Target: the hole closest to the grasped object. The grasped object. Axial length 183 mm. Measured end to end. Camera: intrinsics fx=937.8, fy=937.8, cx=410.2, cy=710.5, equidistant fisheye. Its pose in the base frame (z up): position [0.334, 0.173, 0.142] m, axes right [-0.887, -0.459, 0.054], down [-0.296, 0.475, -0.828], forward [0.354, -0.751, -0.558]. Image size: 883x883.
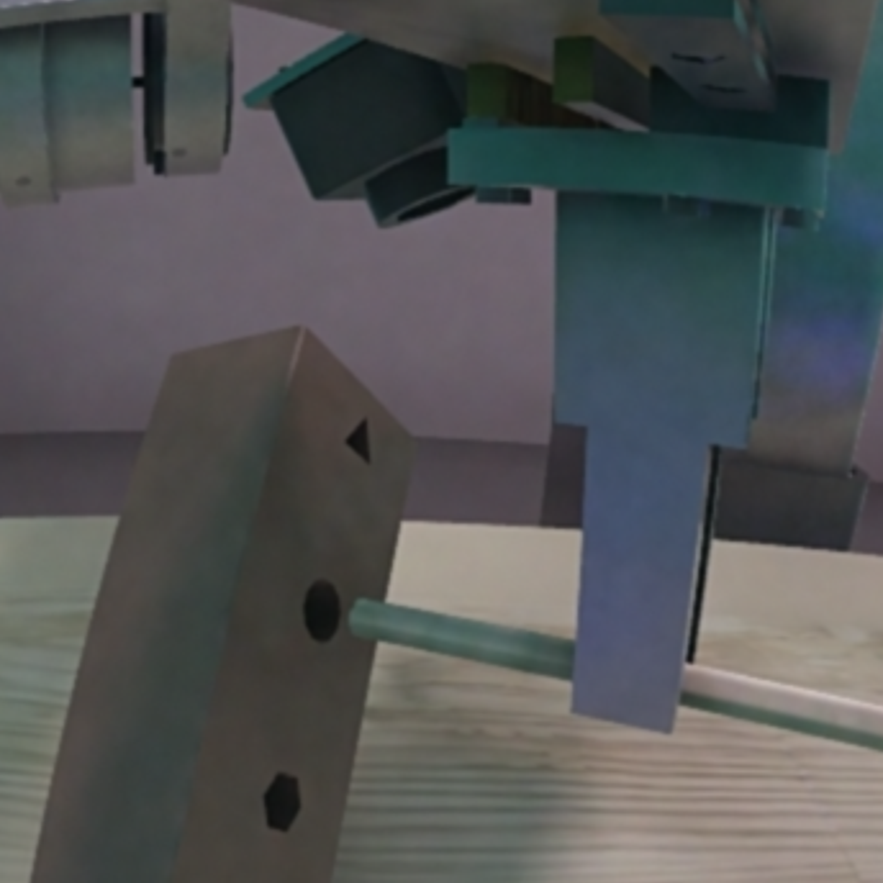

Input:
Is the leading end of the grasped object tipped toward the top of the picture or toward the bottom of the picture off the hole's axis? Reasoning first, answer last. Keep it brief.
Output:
Leading end at [354, 616]
50 mm back along its center line: [651, 677]
If it were straight, that would be at [648, 621]
The difference has a component of 58.2 px toward the bottom of the picture
At about 6.8 px/mm, that's 58.2 / 6.8 = 8.6 mm
Its back end leans asin(8.6 / 50) = 10° that way, so its leading end points toward the top of the picture
=> Up

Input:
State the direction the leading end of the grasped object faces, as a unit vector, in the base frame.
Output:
[1.00, 0.06, -0.06]

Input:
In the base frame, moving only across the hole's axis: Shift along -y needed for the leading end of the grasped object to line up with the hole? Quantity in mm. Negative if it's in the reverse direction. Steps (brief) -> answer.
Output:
Move toward the bottom of the picture ≈ -1.0 mm, along [-0.25, 0.40, -0.88]
Move to the far side ≈ 1.7 mm, along [-0.11, -0.92, -0.38]
y: -1.0 × 0.4 + 1.7 × -0.92 = -2.0 mm
=> 2.0

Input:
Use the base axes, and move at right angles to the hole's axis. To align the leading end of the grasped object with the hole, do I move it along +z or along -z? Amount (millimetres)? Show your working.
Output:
Move toward the bottom of the picture ≈ -1.0 mm, along [-0.25, 0.40, -0.88]
Move to the far side ≈ 1.7 mm, along [-0.11, -0.92, -0.38]
z: -1.0 × -0.88 + 1.7 × -0.38 = 0.2 mm
=> +z, 0.2 mm

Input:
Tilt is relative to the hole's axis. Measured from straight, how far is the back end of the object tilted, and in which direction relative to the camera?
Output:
8°, away from the camera

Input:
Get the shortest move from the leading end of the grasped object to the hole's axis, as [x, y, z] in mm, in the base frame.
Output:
[0.0, -2.0, 0.2]

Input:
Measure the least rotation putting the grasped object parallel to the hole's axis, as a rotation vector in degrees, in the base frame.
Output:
[-1, 12, -3]

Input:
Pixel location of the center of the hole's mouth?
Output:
[322, 610]

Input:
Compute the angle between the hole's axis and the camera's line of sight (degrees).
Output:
55°

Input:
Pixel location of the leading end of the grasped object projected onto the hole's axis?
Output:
[360, 610]

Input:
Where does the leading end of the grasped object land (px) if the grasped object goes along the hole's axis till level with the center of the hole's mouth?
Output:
[316, 616]
